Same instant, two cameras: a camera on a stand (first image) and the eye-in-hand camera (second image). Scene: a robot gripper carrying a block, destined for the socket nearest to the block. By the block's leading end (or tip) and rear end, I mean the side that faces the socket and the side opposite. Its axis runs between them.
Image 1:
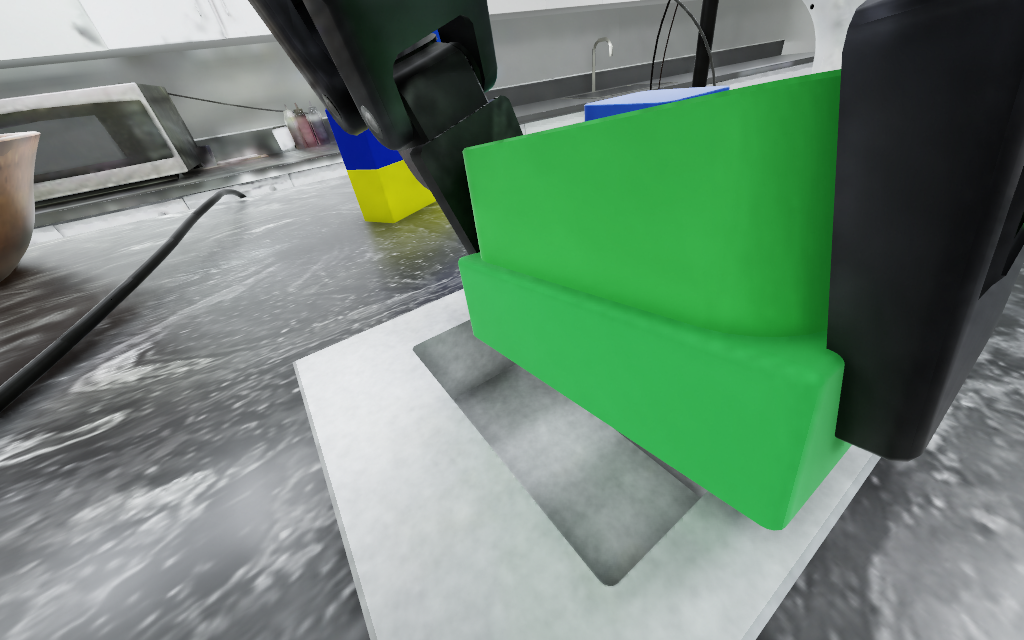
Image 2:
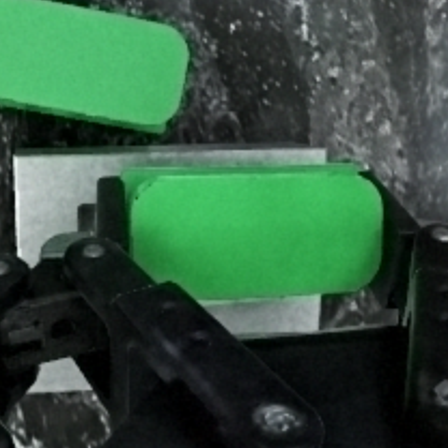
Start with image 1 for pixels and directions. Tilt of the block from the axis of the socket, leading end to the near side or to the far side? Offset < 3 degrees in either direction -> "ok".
near side
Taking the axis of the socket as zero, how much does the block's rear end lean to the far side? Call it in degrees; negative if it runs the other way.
+10
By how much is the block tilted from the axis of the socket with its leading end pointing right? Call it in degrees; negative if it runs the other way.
+2
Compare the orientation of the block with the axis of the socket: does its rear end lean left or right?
left
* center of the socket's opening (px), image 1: (544, 384)
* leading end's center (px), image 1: (625, 358)
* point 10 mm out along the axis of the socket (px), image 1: (540, 346)
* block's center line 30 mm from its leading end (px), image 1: (623, 185)
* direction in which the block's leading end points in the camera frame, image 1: [0.14, 0.90, 0.41]
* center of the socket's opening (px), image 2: (188, 254)
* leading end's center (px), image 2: (232, 220)
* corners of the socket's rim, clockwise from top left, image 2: (77, 203), (291, 194), (287, 298), (80, 314)
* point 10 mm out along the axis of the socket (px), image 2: (197, 262)
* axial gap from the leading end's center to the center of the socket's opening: 7.3 mm
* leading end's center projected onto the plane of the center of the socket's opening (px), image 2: (224, 216)
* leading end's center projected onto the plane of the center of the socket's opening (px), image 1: (623, 386)
